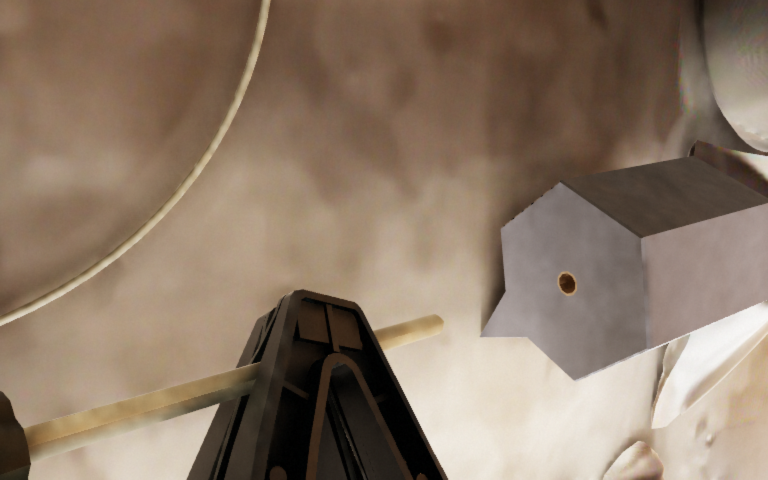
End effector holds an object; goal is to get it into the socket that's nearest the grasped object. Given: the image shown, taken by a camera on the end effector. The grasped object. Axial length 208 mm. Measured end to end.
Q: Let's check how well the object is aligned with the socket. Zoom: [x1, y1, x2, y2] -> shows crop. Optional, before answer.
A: [320, 80, 720, 480]
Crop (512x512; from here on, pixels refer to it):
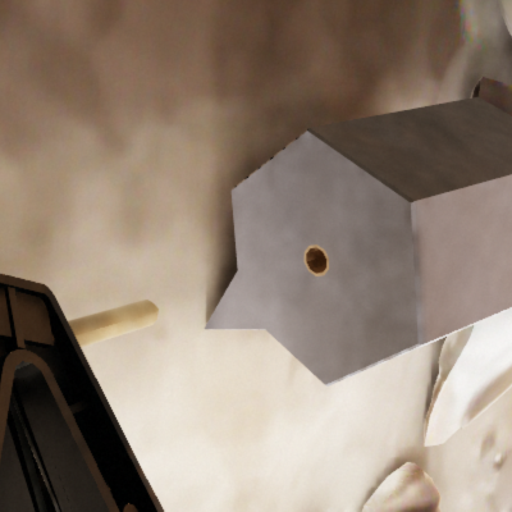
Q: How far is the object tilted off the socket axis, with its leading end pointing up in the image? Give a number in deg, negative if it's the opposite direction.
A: -0.3
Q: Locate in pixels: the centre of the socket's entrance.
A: (316, 260)
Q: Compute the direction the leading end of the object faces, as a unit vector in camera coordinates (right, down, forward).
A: [0.65, -0.09, 0.75]
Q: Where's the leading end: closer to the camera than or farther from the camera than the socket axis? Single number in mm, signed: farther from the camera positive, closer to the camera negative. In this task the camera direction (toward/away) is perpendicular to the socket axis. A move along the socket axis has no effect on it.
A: -4
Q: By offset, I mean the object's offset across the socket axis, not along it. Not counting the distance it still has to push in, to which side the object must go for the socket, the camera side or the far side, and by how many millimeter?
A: To the far side, 4 mm.
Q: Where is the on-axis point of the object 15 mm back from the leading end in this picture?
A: (93, 328)
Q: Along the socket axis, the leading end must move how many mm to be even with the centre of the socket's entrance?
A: 39 mm
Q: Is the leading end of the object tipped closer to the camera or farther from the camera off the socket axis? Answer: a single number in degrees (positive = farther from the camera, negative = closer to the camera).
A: 14.8
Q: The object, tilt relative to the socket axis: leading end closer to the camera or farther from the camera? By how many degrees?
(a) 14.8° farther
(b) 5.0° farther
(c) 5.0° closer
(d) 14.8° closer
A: a
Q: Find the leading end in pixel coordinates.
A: (158, 308)
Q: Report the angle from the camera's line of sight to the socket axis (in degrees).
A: 43.0°
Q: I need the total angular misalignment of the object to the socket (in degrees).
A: 14.8°
